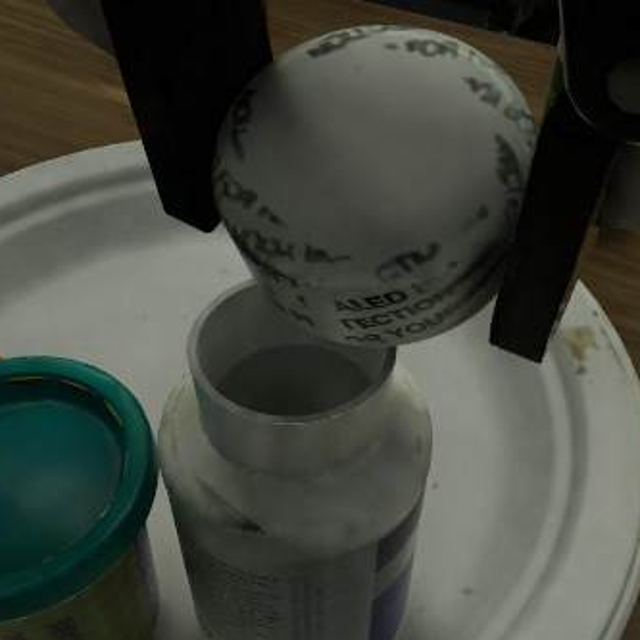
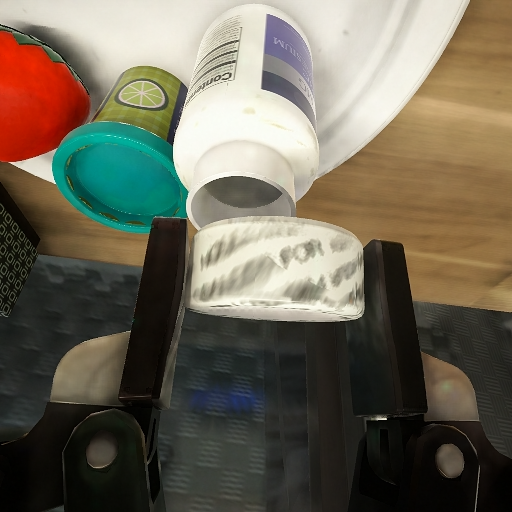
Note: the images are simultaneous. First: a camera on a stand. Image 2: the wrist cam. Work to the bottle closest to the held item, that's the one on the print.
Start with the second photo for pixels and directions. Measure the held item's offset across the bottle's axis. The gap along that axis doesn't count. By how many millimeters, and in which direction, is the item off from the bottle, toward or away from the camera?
10 mm toward the camera
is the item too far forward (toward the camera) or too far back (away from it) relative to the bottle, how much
too far forward, 10 mm
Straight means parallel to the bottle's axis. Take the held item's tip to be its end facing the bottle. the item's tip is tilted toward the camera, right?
yes
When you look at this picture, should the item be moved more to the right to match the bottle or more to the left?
left
